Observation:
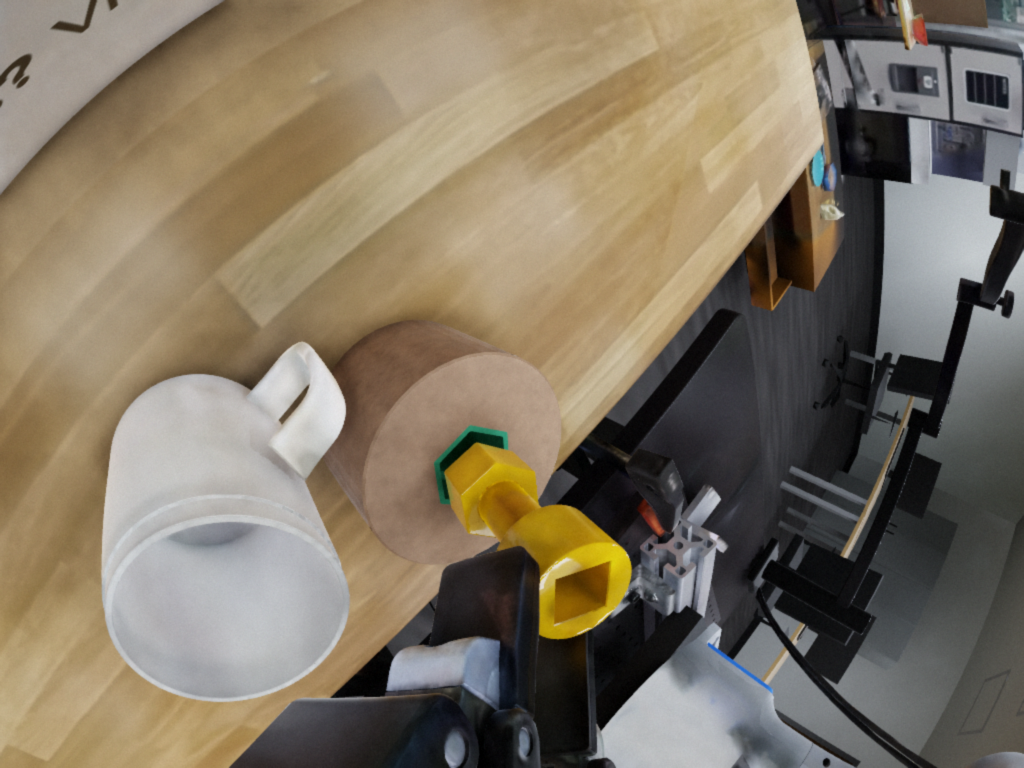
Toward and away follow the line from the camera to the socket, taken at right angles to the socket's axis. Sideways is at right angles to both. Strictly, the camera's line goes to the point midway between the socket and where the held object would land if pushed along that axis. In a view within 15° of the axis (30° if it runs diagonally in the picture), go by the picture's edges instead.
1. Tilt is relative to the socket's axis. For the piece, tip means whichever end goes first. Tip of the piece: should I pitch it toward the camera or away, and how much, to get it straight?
Toward, 13.7°

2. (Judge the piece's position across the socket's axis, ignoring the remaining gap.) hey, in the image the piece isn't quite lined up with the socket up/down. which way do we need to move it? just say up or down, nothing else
up

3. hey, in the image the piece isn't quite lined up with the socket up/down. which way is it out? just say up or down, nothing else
down

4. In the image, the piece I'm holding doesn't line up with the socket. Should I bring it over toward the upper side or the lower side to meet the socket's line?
upper
